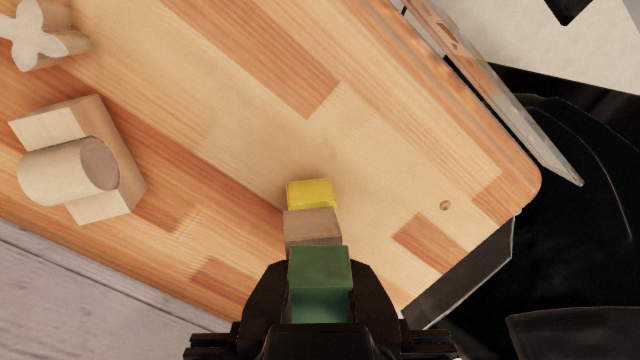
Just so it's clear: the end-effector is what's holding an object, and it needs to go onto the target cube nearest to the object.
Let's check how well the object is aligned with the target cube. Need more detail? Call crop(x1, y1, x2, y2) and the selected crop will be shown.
crop(230, 230, 350, 350)
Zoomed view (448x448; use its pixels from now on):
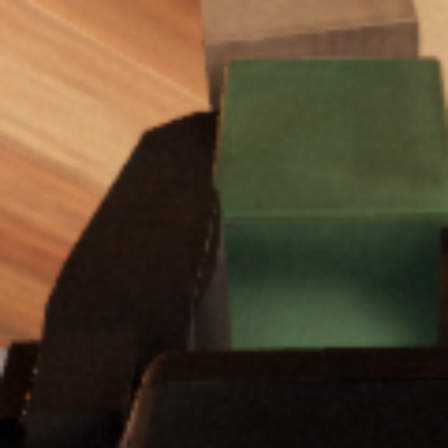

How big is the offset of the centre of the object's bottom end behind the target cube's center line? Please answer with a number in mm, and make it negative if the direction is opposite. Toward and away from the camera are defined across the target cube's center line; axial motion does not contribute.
0.6

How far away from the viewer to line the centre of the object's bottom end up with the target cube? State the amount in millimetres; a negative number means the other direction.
-0.6

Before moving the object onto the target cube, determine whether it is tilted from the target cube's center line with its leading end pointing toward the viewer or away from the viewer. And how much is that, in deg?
1° toward

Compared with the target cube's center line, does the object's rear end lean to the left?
yes
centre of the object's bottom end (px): (334, 135)
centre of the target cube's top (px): (317, 115)
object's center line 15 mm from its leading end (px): (334, 218)
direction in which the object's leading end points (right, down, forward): [0.00, -0.47, 0.88]
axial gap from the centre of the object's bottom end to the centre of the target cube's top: 4.0 mm
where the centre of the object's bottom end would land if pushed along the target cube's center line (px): (331, 116)
